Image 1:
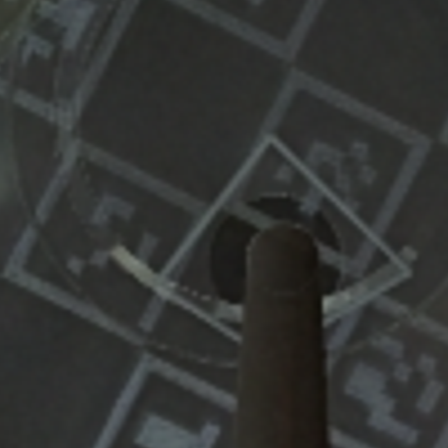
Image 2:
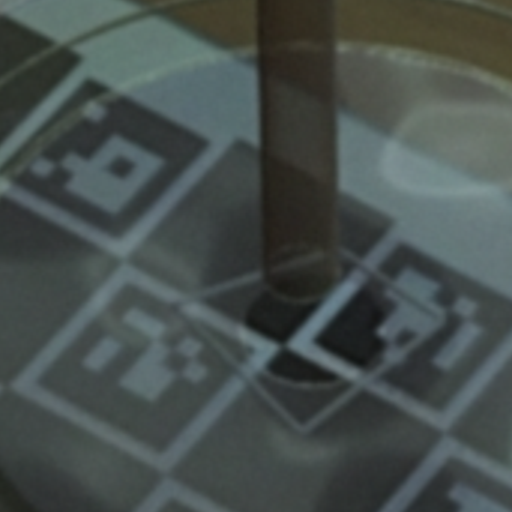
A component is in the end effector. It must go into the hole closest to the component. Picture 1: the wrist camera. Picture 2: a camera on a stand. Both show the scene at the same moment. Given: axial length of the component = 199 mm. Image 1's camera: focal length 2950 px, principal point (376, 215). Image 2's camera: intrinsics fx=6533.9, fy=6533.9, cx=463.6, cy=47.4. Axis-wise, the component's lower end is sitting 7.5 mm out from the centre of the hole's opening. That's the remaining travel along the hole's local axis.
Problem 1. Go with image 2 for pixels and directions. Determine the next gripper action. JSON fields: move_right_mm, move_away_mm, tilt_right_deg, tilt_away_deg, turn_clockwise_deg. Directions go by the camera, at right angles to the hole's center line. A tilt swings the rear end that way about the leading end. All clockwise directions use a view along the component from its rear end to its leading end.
{"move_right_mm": -0.2, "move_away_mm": 0.5, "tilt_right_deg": 0, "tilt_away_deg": -1, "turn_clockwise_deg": 0}
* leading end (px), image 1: (283, 258)
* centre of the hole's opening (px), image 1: (288, 249)
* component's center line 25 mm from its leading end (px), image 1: (283, 321)
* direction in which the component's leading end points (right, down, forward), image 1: [-0.03, -0.17, 0.99]
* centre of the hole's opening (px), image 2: (299, 332)
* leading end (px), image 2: (301, 274)
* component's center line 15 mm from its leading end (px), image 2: (298, 142)
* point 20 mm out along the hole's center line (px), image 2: (297, 163)
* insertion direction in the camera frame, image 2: [-0.01, 0.67, 0.74]
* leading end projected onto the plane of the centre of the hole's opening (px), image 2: (302, 337)
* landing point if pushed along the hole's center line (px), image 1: (284, 244)
